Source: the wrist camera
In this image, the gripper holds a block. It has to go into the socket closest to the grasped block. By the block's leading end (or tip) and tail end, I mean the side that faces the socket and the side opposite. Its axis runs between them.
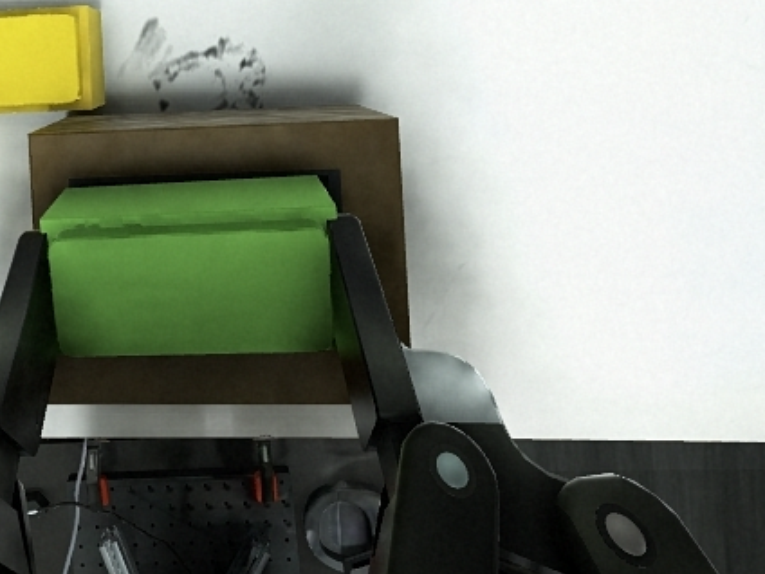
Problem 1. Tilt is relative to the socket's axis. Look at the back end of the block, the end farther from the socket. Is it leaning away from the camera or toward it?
Away
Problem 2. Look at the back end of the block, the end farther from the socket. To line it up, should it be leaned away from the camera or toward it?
Toward it
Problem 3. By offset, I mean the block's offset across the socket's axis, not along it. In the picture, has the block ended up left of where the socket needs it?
Yes
